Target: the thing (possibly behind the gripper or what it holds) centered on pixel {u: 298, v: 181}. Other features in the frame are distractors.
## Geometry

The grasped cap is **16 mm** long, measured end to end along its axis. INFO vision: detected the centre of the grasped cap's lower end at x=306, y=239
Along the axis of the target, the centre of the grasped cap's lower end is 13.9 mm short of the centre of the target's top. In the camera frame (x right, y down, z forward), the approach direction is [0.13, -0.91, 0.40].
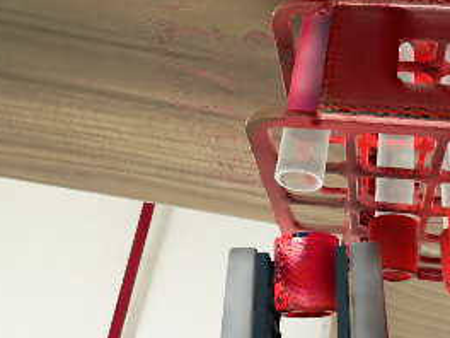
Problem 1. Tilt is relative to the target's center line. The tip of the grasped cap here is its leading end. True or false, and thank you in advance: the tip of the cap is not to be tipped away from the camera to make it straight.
False

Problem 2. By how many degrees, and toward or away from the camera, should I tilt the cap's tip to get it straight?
6 degrees, away from the camera.

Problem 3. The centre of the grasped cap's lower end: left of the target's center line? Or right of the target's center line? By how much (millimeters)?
3.7 mm right

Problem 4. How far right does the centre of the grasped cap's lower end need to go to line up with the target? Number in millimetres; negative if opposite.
-3.7

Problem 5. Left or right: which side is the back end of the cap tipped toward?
Right
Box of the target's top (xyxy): [274, 169, 323, 192]
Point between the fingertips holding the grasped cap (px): x=307, y=265
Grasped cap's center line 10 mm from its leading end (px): x=307, y=284
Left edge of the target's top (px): x=274, y=177
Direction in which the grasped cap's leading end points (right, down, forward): [-0.03, -0.96, 0.29]
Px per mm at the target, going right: 4.3
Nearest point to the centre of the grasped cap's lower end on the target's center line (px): x=289, y=237
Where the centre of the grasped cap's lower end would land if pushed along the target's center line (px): x=314, y=183
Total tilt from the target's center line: 11°
